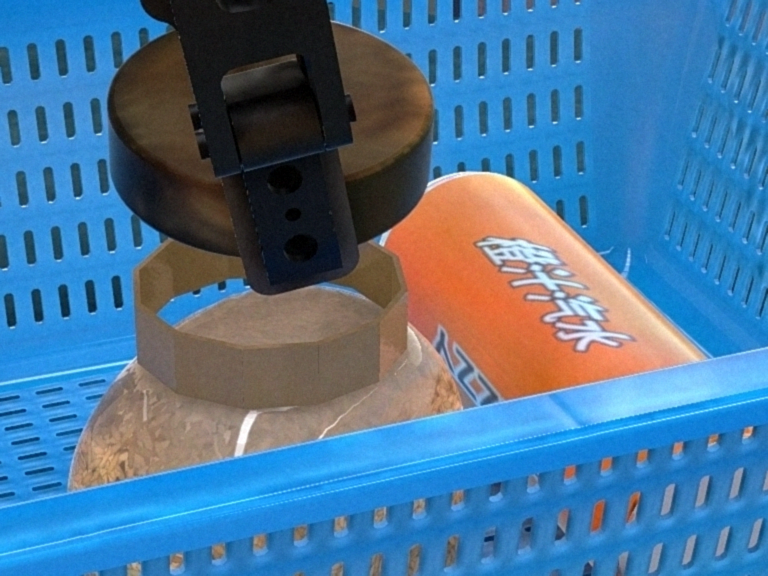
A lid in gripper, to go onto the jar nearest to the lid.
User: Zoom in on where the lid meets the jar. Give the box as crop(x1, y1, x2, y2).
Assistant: crop(10, 0, 480, 470)
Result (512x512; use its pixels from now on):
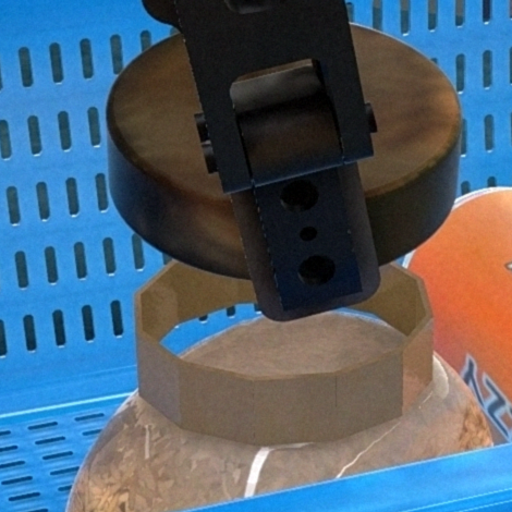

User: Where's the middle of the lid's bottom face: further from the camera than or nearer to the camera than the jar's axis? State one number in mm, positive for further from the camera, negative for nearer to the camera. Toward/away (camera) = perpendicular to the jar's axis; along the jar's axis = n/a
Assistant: -0.5

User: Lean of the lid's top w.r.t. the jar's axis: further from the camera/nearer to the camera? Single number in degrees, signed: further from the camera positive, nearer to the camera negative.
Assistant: -9

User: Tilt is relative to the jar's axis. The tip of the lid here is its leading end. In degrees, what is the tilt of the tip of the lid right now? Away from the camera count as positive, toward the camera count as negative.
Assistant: +9°

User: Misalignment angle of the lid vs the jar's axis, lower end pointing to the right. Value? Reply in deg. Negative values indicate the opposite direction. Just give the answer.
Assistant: -2

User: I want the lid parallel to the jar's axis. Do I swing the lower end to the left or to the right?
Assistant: right

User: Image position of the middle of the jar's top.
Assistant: [282, 305]

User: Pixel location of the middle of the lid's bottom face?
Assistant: [283, 181]

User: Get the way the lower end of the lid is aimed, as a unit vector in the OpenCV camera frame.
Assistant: [-0.04, 0.79, 0.61]

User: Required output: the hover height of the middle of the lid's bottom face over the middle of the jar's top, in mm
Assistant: 26.8 mm

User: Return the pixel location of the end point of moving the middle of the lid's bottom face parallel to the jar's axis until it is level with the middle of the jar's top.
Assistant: [286, 306]

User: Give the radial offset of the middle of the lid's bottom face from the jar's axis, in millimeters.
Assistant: 0.9 mm
